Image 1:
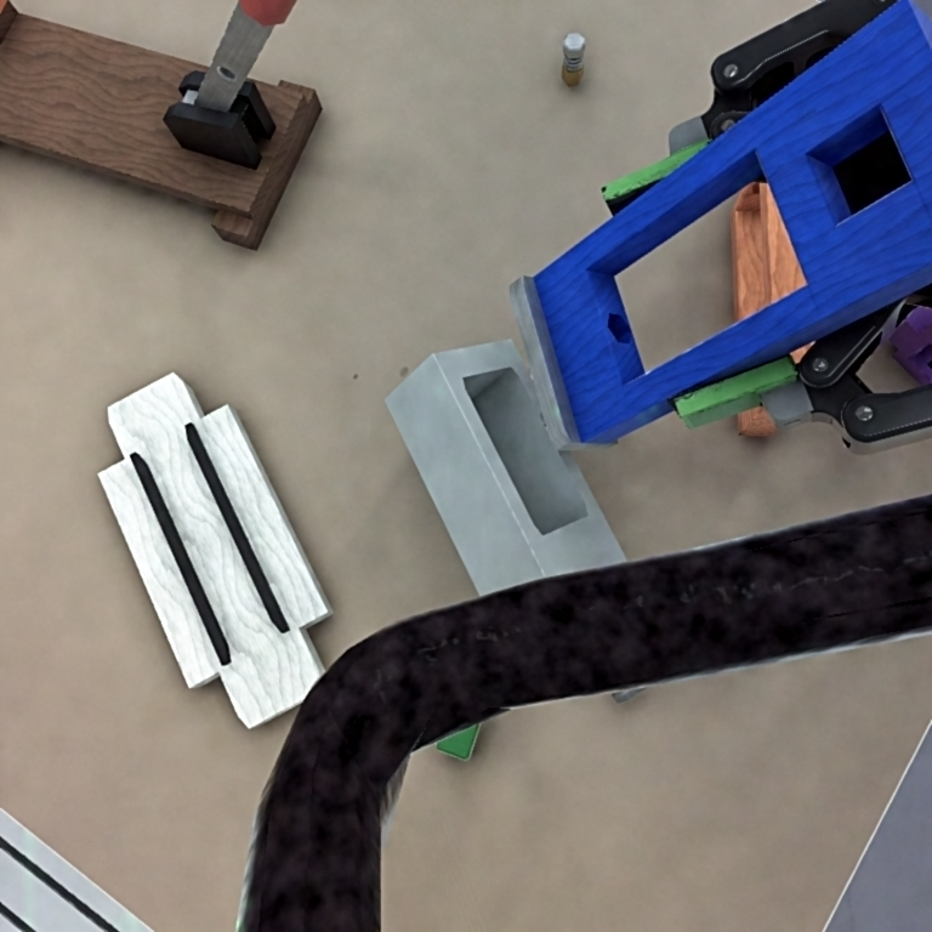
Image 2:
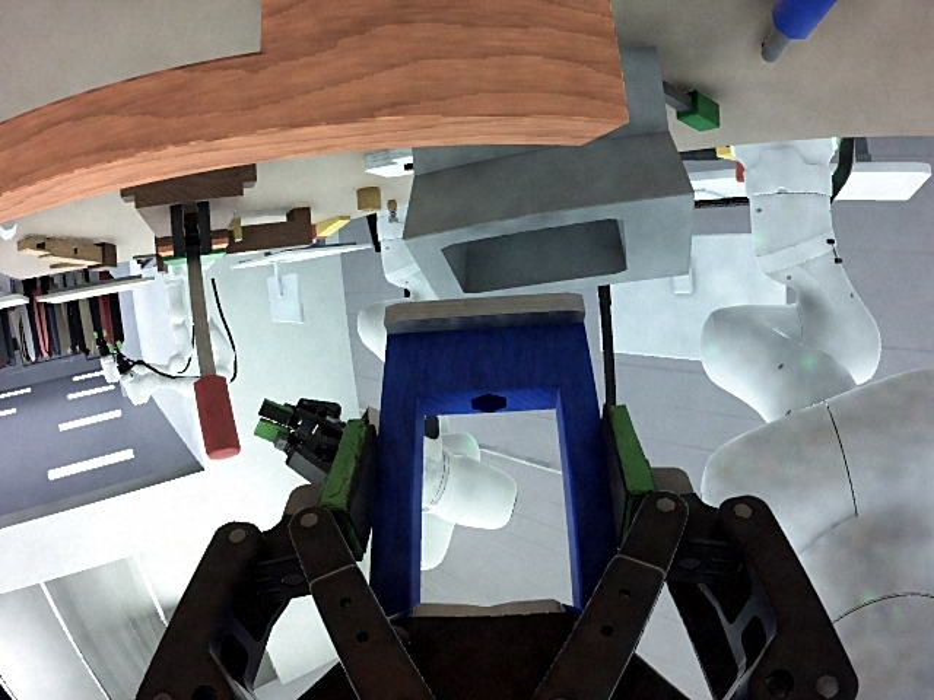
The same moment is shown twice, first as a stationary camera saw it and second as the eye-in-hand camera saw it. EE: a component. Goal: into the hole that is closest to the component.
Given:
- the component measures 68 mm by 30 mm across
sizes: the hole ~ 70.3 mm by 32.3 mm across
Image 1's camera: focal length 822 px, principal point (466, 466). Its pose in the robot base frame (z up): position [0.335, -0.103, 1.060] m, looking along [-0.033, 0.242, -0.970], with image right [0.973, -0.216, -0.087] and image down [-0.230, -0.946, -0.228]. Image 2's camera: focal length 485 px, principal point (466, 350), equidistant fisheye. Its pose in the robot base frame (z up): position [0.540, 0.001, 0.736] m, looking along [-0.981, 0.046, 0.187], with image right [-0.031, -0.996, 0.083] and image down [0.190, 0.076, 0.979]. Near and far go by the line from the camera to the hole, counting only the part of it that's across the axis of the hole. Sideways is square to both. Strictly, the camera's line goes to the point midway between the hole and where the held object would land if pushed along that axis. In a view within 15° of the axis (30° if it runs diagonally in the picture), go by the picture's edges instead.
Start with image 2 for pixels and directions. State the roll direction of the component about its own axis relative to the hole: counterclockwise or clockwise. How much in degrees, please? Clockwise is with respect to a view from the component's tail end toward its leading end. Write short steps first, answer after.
Across its leading end, its midline runs from (393, 328) to (578, 317)
Matched to the hole, that would run from (399, 340) to (578, 304)
So it's rolled about 13° clockwise
So: 13 degrees clockwise
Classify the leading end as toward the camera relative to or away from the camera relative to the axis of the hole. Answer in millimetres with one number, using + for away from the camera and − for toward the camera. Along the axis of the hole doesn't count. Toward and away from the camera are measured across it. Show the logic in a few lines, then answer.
Image 2: leading end at (485, 323), hole at (537, 258)
Image 1: leading end at (555, 368), hole at (526, 447)
Let g be the gap along the axis, d the offset away from image 2's camera, and s the offset to the right in image 2
s ≈ -19.6 mm
In image 2 it looks 22.3 mm out along the axis: 0.75 g + 0.66 d + 0.04 s = 22.3
In image 1 it looks 26.6 mm out along the axis: 0.74 g - 0.61 d - 0.28 s = 26.6
Solving: g = 29.6 mm, d = 1.3 mm
So: +1.3
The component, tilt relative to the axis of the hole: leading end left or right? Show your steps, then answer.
Leading end at (485, 323)
50 mm back along its center line: (490, 452)
If it were straight, that would be at (480, 456)
The difference has a component of 10.6 px right
At about 3.21 px/mm, that's 10.6 / 3.21 = 3.3 mm
Its tail end leans asin(3.3 / 50) = 4° that way, so its leading end points left
So: left
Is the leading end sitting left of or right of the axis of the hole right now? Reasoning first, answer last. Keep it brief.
Leading end at (485, 323), hole at (537, 258)
Gap along the axis ≈ 29.6 mm
Pushed straight in, it lands at (487, 261)
Its miss has a component of 49.7 px left
Scale that way ≈ 2.53 px/mm
Offset = 49.7 / 2.53 = 19.6 mm
So: left
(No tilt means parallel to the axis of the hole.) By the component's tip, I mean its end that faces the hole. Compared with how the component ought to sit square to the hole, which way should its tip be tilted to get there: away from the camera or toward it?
Toward it
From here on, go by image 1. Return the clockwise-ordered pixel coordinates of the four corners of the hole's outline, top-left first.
(459, 378), (513, 366), (590, 514), (540, 537)
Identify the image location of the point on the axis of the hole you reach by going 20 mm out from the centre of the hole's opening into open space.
(557, 425)
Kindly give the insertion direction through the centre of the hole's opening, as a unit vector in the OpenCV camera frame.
[-0.56, 0.41, 0.72]
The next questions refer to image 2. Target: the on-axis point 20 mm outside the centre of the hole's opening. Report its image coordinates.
(539, 299)
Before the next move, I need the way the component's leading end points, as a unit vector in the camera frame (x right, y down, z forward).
[-0.01, -0.83, 0.56]
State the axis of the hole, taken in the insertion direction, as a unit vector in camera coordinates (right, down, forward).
[0.05, -0.86, 0.51]
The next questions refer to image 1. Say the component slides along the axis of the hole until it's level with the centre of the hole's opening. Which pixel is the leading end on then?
(509, 403)
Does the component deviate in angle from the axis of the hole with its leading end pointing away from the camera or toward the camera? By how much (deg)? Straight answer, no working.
1 degree toward
